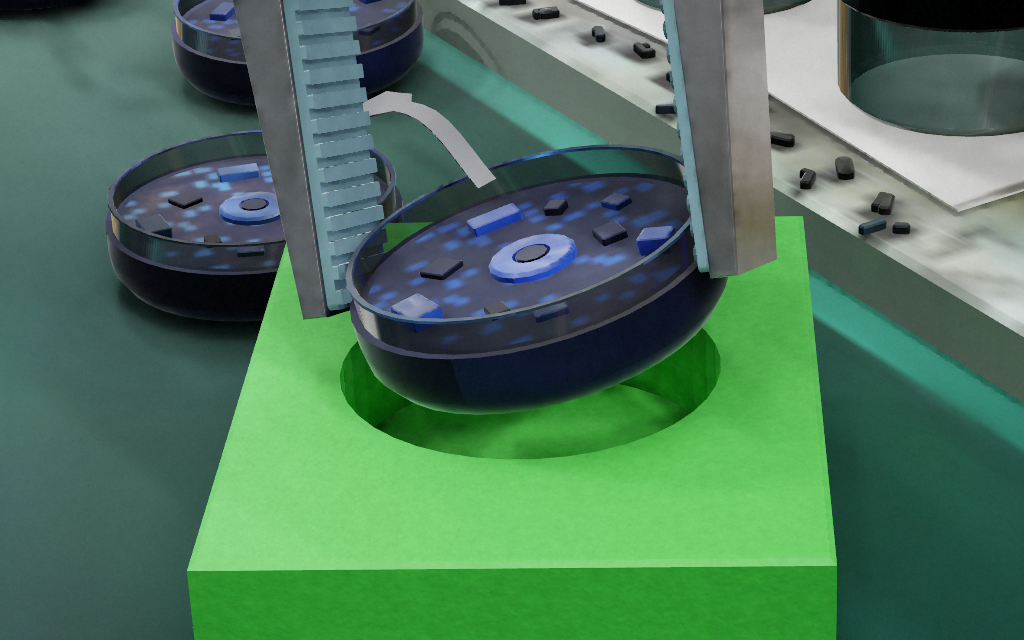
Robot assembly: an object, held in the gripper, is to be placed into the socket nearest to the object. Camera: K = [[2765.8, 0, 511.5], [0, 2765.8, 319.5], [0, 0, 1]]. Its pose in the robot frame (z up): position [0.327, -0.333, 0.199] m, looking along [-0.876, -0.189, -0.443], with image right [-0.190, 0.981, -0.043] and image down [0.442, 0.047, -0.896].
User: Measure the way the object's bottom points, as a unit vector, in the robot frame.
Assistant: [-0.04, 0.21, -0.98]
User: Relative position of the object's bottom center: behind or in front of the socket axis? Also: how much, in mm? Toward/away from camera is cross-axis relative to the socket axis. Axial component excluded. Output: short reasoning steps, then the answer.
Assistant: Bottom at (554, 331), socket at (530, 366)
Gap along the axis ≈ 7.9 mm
Pushed straight in, it lands at (555, 371)
Its miss has a component of 6.4 px toward the viewer
Scale that way ≈ 2.61 px/mm
Offset = 6.4 / 2.61 = 2.5 mm
So: 2.5 mm in front
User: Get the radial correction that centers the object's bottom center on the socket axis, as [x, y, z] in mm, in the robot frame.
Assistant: [-1.5, -4.9, 0.0]
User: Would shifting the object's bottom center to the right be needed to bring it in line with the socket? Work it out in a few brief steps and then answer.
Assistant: Bottom at (554, 331), socket at (530, 366)
Gap along the axis ≈ 7.9 mm
Pushed straight in, it lands at (555, 371)
Its miss has a component of 25.5 px to the right
Scale that way ≈ 5.68 px/mm
Offset = 25.5 / 5.68 = 4.5 mm
So: no
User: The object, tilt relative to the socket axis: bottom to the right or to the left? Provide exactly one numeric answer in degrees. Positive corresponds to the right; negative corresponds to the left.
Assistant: 13
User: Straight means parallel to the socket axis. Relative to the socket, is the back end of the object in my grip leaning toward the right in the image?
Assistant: No
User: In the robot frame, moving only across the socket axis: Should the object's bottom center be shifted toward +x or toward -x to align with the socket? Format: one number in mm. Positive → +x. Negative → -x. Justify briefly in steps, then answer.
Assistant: Move to the right ≈ -4.5 mm, along [-0.20, 0.98, 0.00]
Move away from the viewer ≈ 2.5 mm, along [-0.98, -0.20, 0.00]
x: -4.5 × -0.2 + 2.5 × -0.98 = -1.6 mm
So: -1.6
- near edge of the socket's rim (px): (533, 459)
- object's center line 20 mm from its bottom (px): (524, 230)
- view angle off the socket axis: 63°
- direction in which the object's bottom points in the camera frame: [0.26, 0.87, 0.43]
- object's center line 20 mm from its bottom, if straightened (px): (549, 227)
